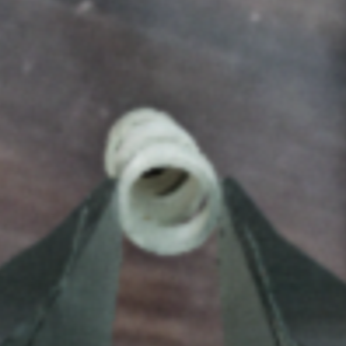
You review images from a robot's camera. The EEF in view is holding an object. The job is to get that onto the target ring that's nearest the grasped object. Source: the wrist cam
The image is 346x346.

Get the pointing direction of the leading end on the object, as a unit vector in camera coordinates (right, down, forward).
[0.04, -0.30, 0.95]

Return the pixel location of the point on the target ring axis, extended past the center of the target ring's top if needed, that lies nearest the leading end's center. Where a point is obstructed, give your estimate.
(161, 188)

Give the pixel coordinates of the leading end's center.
(169, 189)

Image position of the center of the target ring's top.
(159, 182)

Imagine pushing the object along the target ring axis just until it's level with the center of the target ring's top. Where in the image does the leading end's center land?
(167, 183)

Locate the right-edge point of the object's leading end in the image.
(218, 190)

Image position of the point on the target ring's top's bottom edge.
(159, 228)

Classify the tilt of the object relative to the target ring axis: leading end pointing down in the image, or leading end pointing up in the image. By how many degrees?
Up, 4°

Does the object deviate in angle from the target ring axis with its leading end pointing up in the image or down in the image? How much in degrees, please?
Up, 4°

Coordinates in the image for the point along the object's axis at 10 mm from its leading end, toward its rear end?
(167, 205)

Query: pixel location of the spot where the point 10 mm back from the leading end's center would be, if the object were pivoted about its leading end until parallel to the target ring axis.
(172, 202)

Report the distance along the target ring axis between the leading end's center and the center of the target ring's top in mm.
Unclear when looking along the axis: roughly 0 to 17 mm. A side view would help.

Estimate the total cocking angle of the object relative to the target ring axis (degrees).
7°
